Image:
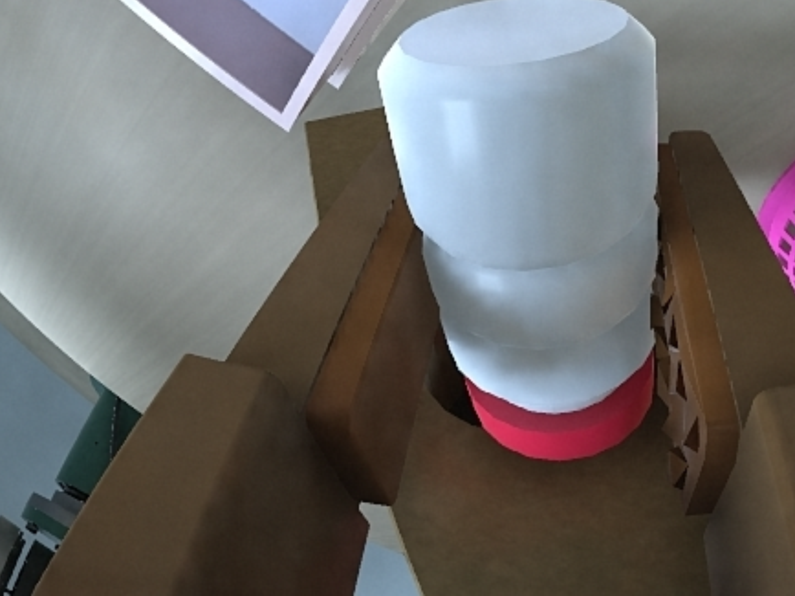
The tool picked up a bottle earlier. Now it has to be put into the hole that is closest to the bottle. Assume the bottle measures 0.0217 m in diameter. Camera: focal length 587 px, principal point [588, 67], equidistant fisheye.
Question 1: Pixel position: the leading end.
[563, 390]
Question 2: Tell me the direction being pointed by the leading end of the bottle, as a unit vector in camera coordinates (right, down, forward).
[0.07, 0.93, 0.36]
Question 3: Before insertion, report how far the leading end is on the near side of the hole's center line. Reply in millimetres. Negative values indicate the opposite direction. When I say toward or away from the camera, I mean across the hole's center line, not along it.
+9.0
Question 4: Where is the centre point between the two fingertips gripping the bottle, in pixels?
[546, 189]
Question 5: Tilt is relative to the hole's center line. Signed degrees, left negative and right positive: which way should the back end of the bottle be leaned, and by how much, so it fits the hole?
+6°
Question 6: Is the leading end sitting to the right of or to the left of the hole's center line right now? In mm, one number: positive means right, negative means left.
+6.2
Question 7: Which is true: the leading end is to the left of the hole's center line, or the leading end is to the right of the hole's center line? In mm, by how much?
Right, 6.2 mm
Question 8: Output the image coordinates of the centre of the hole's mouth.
[511, 352]
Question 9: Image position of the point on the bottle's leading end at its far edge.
[558, 328]
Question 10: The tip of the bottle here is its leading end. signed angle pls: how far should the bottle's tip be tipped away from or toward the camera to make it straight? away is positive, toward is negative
+6°
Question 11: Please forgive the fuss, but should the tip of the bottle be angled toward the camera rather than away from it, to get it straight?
No
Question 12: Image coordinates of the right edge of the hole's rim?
[604, 349]
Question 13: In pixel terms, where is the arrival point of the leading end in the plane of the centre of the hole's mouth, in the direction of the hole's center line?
[562, 408]
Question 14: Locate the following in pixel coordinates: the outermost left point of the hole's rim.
[418, 350]
